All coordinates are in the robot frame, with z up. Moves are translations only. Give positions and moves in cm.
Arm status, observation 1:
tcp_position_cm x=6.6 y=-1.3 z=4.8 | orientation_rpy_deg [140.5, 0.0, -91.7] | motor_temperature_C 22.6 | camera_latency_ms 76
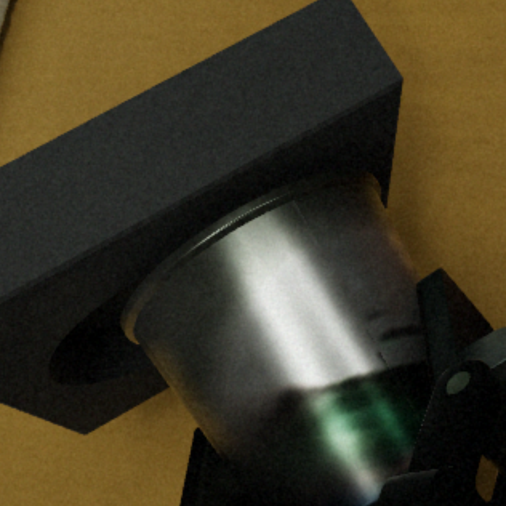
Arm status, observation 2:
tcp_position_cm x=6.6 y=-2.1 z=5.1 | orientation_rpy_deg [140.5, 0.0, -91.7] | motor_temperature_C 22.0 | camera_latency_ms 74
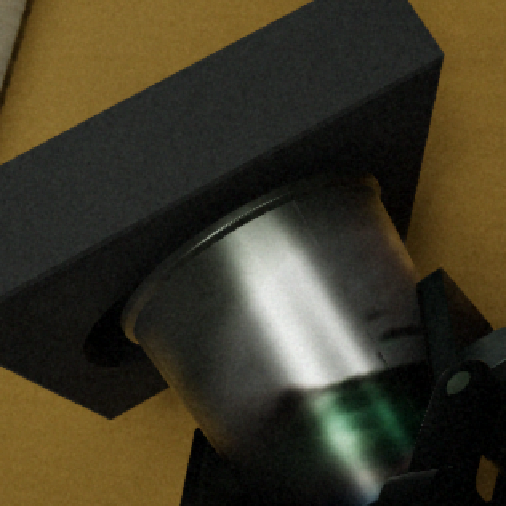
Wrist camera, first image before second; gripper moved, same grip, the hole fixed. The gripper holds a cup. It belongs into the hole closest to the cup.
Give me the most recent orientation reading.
[140.5, 0.0, -91.7]

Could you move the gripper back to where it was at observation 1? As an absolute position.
x=6.6 y=-1.3 z=4.8

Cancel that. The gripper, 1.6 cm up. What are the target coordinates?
x=6.6 y=-2.1 z=6.7
